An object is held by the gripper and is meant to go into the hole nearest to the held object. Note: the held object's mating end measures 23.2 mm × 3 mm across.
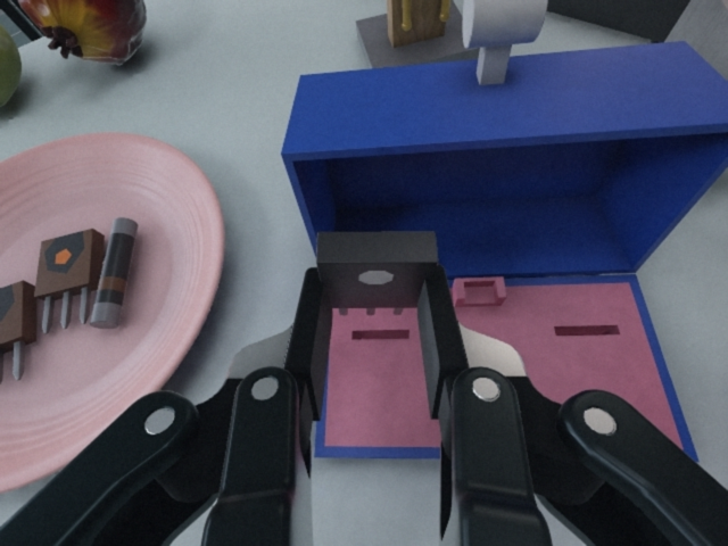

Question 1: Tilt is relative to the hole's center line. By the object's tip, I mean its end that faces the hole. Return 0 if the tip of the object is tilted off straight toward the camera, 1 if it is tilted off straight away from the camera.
1
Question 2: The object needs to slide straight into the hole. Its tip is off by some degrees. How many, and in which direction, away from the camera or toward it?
2 degrees, away from the camera.
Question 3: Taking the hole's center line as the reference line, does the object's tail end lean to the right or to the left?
right
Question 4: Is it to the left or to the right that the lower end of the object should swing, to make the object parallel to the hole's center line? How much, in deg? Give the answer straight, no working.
right, 6 deg
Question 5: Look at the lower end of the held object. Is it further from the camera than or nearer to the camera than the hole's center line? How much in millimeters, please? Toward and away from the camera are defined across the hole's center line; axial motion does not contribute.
further, 2.8 mm
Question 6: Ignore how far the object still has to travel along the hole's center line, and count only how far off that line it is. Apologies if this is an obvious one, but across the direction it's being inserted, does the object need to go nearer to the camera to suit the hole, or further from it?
nearer
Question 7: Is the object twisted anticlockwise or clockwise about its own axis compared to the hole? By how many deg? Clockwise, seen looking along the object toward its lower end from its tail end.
anticlockwise, 1 deg
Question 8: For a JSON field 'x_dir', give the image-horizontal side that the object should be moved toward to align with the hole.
right
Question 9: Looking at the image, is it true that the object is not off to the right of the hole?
Yes
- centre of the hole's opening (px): (380, 334)
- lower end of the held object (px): (370, 314)
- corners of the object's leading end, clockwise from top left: (341, 312), (398, 311), (398, 316), (341, 316)
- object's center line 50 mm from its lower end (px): (376, 254)
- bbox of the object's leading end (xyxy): [341, 311, 398, 316]
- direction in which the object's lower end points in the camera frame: [-0.02, 0.41, 0.91]
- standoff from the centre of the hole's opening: 20.5 mm
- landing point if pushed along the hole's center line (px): (374, 329)
